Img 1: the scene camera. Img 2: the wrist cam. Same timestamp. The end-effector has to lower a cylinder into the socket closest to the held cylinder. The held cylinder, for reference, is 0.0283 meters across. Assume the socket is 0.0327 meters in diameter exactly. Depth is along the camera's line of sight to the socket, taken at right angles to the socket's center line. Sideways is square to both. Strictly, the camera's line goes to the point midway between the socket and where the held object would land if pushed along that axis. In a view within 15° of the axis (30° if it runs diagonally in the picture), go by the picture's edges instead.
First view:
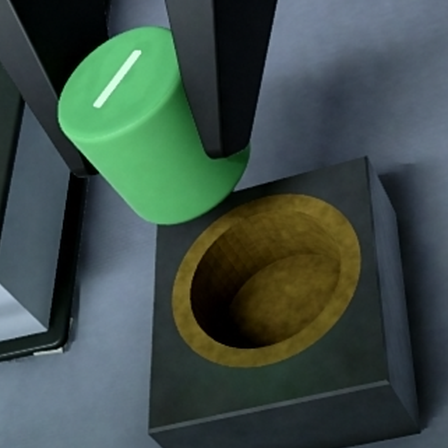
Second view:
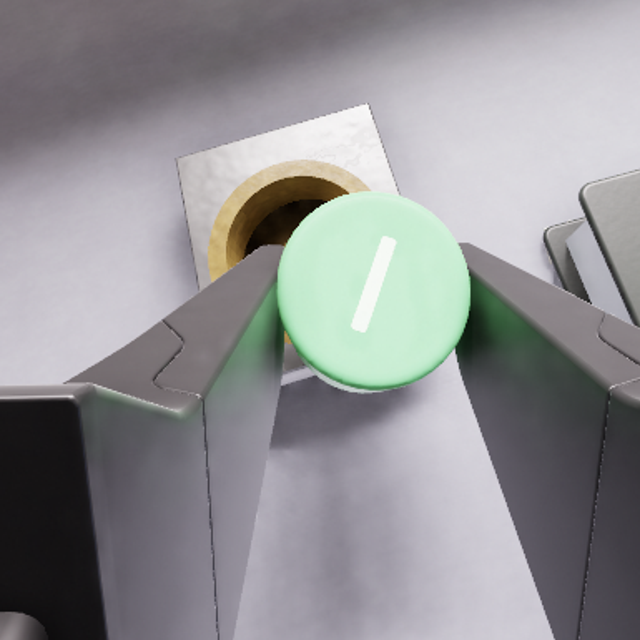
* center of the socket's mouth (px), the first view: (263, 276)
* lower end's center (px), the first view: (191, 170)
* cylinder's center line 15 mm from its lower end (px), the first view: (154, 124)
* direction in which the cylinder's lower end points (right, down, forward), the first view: [0.46, 0.57, 0.68]
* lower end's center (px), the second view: (362, 309)
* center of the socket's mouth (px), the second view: (299, 245)
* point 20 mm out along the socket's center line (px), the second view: (285, 219)
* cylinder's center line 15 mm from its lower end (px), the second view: (368, 297)
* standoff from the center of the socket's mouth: 15.1 mm
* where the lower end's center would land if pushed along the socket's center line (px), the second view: (365, 320)
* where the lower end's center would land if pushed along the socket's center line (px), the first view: (220, 212)
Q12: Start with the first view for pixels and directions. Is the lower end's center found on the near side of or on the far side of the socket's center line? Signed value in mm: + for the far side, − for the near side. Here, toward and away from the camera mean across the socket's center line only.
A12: 21.5
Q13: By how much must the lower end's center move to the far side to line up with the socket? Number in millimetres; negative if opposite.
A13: -21.5
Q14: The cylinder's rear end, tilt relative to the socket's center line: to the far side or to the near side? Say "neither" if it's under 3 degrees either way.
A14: far side
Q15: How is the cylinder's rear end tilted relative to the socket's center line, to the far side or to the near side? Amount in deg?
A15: 5 degrees to the far side
